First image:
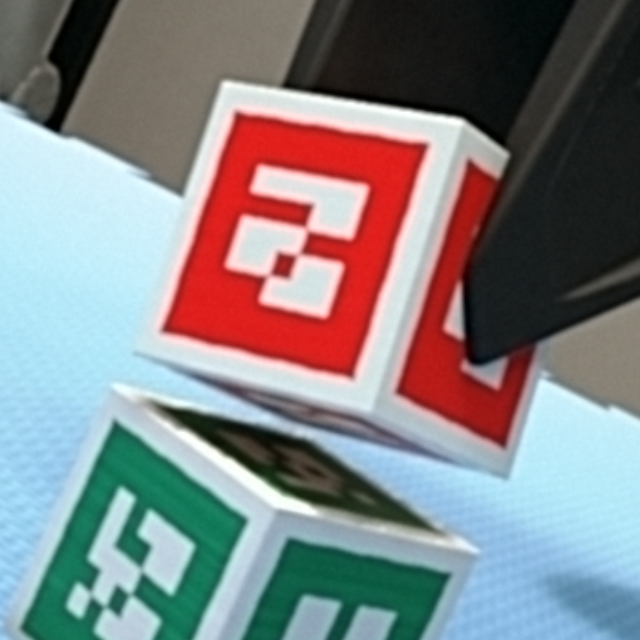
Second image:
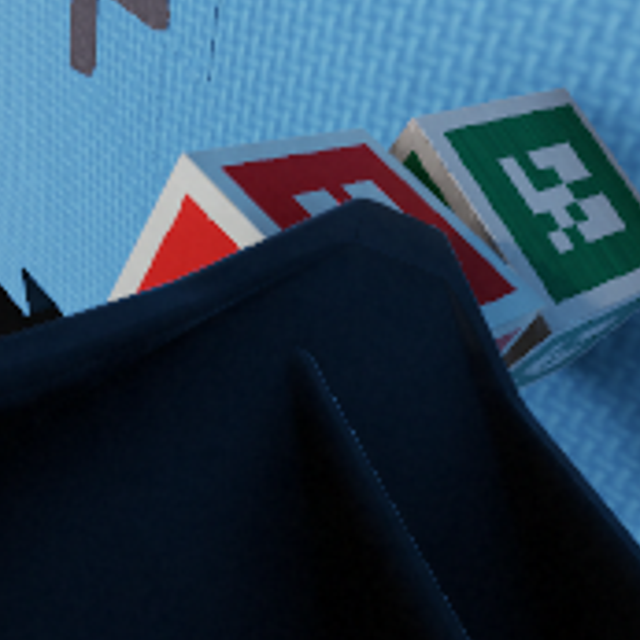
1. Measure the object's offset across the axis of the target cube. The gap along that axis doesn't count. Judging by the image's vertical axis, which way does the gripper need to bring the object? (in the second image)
Up
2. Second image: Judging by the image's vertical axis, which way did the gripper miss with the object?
Down
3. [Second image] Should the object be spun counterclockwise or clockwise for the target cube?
Clockwise
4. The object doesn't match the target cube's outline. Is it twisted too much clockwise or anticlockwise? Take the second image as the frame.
anticlockwise
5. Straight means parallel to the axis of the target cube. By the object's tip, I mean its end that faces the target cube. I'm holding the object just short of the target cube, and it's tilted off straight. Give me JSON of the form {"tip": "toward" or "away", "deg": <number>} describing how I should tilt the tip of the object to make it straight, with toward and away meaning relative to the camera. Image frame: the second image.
{"tip": "toward", "deg": 15}
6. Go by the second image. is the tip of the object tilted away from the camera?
yes
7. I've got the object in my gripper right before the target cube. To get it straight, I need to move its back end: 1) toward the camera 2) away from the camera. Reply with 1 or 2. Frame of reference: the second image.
2
